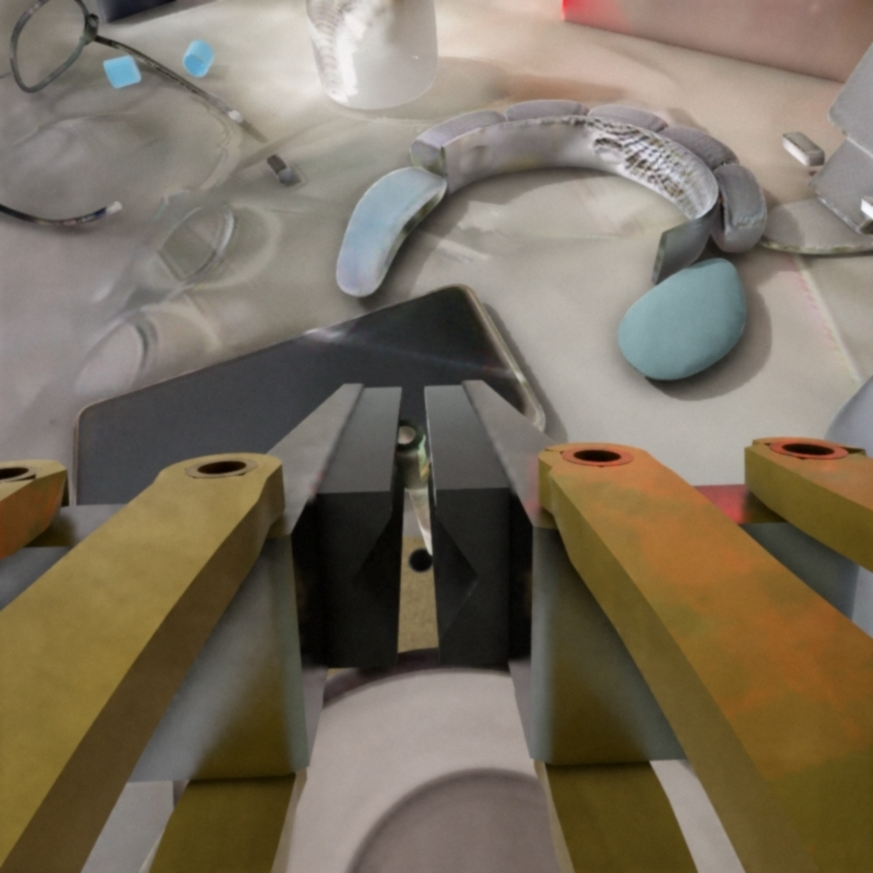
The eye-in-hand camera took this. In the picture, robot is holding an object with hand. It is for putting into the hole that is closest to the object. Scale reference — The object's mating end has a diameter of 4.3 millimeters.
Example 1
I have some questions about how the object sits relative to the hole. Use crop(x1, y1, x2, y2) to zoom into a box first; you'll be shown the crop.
crop(380, 500, 490, 610)
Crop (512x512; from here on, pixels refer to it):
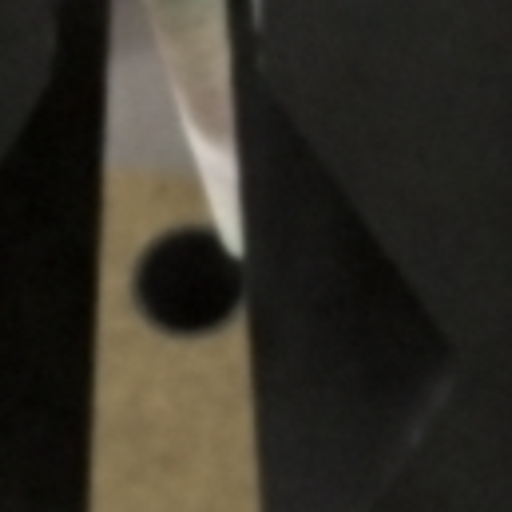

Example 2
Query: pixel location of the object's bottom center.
[252, 232]

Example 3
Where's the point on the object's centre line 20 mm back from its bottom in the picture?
[209, 49]

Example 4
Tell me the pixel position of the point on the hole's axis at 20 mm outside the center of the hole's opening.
[139, 127]

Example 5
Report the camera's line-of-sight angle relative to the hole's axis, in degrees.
24°

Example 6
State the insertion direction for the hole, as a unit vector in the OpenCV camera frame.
[0.11, 0.55, 0.83]

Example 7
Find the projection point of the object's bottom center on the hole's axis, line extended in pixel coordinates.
[168, 213]

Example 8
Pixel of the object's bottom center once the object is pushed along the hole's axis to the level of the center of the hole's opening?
[272, 300]

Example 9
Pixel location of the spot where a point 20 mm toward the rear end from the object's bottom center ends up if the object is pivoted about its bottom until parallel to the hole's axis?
[204, 63]

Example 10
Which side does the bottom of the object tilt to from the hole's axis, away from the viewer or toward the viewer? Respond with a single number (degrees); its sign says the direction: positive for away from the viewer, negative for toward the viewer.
-2

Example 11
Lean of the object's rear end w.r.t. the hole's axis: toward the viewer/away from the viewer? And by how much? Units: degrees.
Away, 2°

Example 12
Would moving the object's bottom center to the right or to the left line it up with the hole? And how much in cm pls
Left, 0.39 cm

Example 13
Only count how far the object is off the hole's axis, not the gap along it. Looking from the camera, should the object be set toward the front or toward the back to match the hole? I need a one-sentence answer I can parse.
It should be set toward the back.

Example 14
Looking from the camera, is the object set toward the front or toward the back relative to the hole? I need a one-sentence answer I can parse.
It is set toward the front.
